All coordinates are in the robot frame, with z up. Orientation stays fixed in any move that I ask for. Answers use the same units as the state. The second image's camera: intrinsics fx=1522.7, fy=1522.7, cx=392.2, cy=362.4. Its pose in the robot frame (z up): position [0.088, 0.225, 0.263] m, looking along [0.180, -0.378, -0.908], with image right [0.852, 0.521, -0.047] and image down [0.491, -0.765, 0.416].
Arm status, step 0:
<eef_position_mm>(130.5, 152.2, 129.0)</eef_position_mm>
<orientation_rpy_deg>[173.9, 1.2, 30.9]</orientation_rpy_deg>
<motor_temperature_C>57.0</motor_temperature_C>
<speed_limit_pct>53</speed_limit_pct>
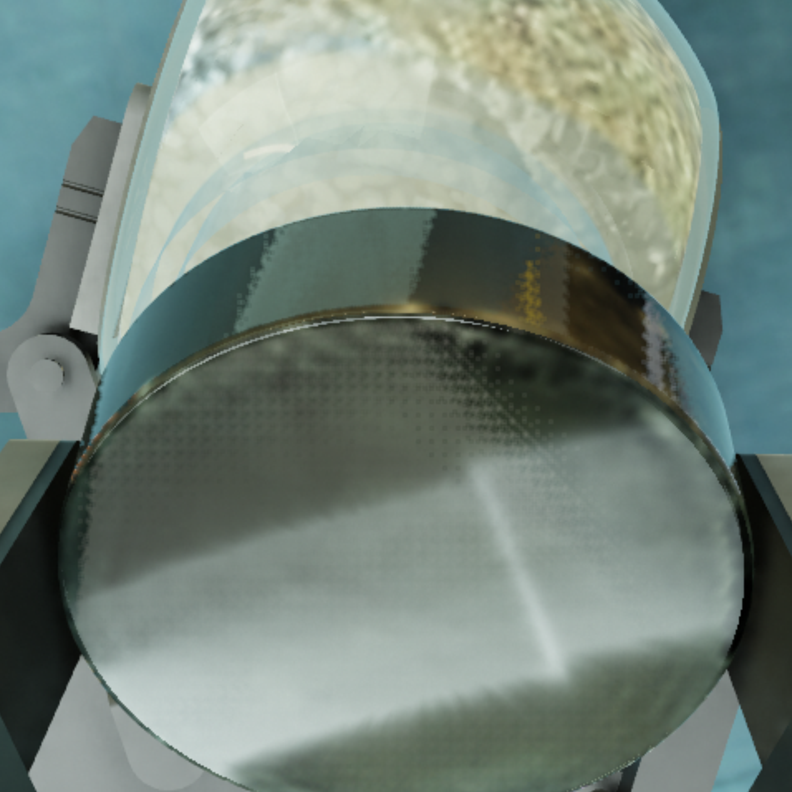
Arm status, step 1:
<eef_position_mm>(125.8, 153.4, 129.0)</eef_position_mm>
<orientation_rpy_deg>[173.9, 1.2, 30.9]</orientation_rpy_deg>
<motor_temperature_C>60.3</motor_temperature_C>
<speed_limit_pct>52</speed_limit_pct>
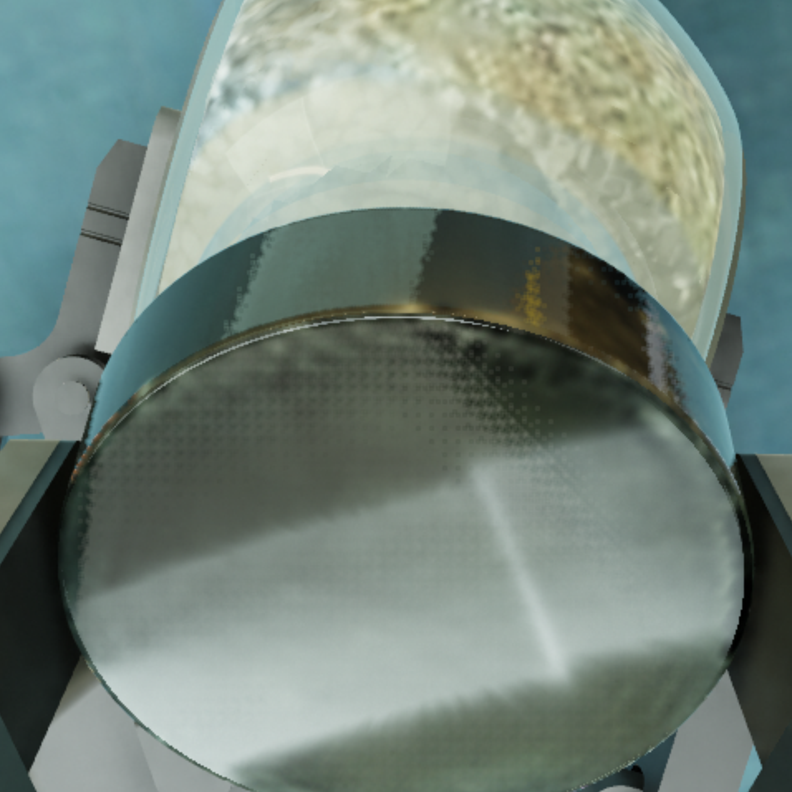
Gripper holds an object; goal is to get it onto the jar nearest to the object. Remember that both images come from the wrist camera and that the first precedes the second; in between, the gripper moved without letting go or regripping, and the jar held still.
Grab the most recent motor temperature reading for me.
60.3 C

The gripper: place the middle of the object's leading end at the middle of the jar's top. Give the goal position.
(127.9, 148.1, 104.8)
